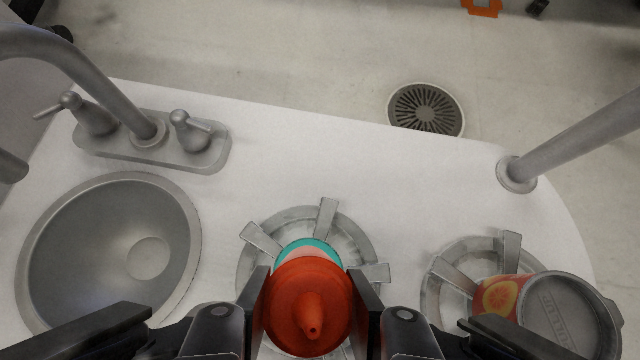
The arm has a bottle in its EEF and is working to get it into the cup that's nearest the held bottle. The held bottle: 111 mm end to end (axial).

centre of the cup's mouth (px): (308, 273)
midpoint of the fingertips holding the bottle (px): (308, 292)

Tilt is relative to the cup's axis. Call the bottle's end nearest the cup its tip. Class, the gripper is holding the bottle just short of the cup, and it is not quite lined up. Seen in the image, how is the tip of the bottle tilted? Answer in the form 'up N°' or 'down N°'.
up 10°

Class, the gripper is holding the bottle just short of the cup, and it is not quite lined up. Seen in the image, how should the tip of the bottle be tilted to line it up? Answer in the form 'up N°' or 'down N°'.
down 10°
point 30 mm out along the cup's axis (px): (308, 271)

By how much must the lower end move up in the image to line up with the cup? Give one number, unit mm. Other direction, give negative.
-0.4
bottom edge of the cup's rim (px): (307, 310)

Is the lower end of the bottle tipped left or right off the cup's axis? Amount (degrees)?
1° left

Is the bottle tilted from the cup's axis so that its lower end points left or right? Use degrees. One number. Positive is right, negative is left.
-1
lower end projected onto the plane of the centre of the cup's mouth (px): (307, 272)
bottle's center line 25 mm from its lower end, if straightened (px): (306, 270)
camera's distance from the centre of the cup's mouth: 19.7 cm

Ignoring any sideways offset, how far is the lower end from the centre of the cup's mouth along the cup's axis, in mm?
Unclear from nearly end-on: probably 0 to 8 mm. A look from the side would help.
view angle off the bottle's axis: 8°
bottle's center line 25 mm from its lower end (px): (307, 278)
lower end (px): (307, 272)
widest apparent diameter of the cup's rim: 72 px
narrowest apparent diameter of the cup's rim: 68 px
